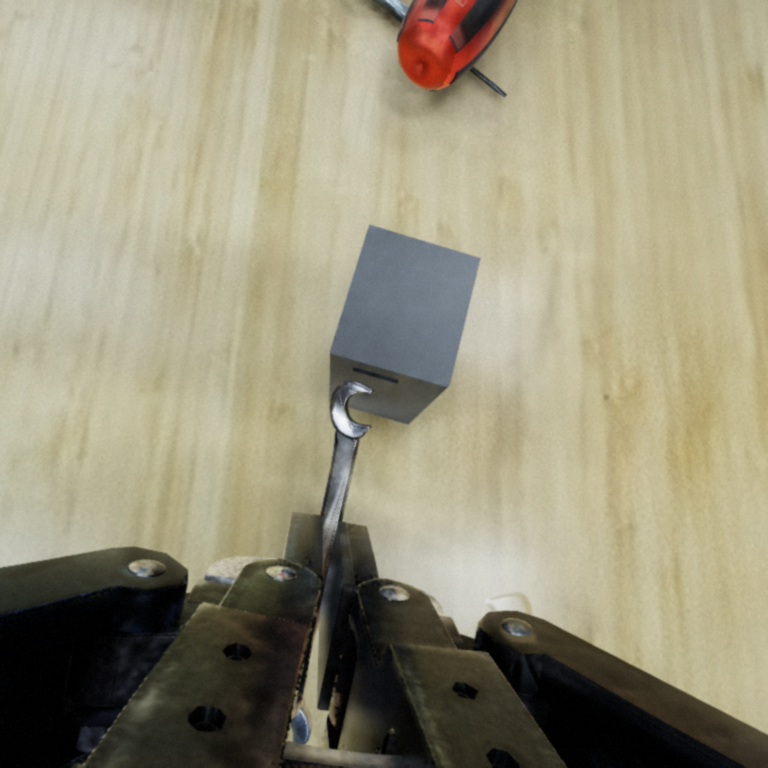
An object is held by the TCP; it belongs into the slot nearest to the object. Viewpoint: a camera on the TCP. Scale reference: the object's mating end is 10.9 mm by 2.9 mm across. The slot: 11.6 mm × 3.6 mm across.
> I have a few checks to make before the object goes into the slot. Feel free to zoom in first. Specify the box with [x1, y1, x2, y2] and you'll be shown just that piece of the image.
[250, 270, 520, 540]
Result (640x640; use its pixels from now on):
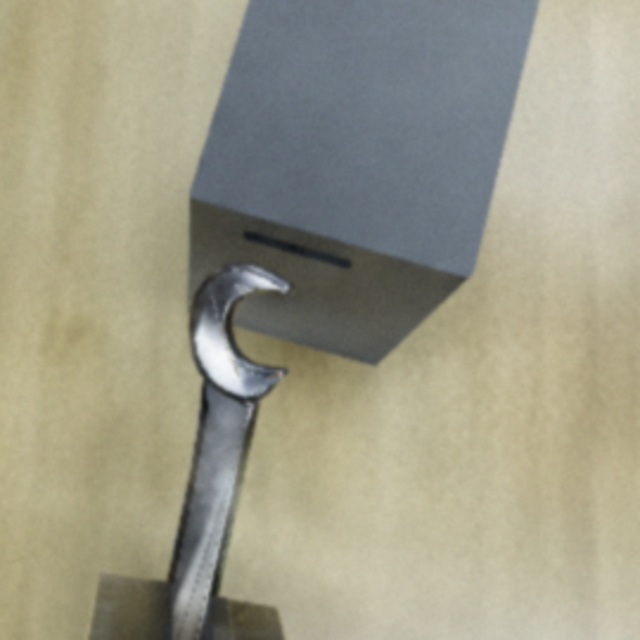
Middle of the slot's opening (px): [297, 249]
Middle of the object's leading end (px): [257, 264]
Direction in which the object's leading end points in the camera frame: [0.21, -0.98, -0.01]
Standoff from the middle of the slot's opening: 3 mm
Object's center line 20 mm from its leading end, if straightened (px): [199, 462]

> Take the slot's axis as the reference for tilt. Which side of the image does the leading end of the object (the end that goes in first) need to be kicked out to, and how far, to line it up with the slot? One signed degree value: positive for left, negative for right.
-4°

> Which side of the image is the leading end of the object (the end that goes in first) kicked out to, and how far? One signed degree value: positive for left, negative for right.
4°

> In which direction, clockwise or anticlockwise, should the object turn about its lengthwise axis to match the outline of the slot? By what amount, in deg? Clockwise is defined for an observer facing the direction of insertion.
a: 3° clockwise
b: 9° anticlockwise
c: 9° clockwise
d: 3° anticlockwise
c

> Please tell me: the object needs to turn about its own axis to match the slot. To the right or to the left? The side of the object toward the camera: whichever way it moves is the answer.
Right

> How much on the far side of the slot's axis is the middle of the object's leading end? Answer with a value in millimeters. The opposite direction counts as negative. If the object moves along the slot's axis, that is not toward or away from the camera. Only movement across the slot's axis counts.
-3

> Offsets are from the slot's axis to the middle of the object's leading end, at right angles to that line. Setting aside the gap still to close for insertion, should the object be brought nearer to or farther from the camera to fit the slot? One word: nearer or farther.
farther

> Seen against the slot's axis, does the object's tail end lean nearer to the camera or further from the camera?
Further

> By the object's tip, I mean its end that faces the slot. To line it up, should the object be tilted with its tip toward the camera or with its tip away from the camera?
Tilt it 15° with its tip away from the camera.
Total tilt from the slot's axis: 15°
